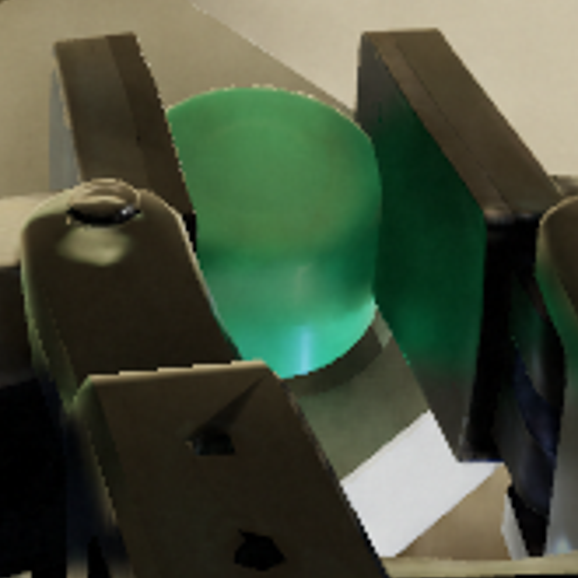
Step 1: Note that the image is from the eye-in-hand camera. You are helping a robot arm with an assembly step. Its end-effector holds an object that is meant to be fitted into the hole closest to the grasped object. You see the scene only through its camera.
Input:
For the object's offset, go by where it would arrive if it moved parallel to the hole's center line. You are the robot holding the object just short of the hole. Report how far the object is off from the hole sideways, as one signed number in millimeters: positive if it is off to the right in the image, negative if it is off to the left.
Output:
-1.9 mm
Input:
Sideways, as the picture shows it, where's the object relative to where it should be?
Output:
Too far left
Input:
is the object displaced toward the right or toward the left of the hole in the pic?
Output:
toward the left
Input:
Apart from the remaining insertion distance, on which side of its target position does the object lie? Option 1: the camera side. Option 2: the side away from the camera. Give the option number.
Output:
1
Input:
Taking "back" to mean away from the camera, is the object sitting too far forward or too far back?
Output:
too far forward
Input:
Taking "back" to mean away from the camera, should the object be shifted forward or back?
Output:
back
